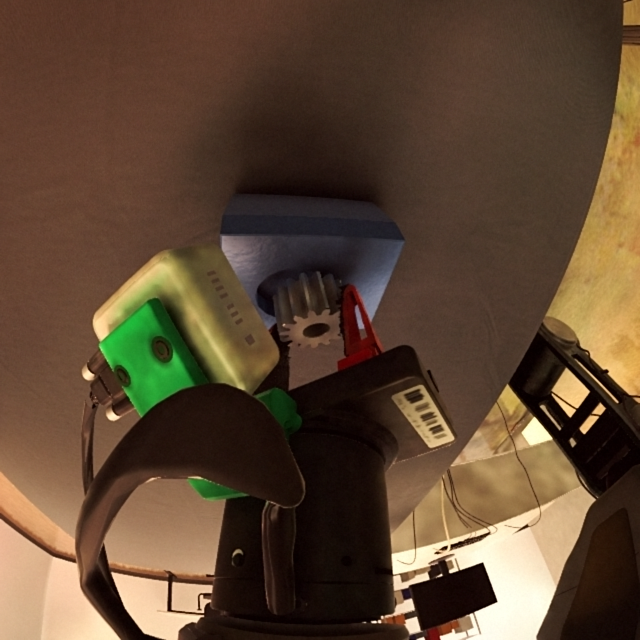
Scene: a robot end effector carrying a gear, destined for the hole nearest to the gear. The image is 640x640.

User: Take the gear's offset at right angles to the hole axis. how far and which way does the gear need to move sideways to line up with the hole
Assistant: 10 mm left
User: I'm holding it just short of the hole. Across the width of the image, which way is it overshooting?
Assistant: To the right.
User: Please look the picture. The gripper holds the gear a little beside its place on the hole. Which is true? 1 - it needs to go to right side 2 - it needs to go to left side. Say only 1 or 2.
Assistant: 2
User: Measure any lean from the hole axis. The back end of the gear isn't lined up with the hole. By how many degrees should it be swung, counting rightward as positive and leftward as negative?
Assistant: -3°
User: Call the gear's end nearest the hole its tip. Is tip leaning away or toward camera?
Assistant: toward
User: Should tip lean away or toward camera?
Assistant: away
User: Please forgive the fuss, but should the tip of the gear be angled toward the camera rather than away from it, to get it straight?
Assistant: No
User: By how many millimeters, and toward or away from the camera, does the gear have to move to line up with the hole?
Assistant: 3 mm away from the camera.
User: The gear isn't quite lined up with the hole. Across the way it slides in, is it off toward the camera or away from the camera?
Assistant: toward
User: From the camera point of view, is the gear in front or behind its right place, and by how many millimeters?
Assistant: In front, 3 mm
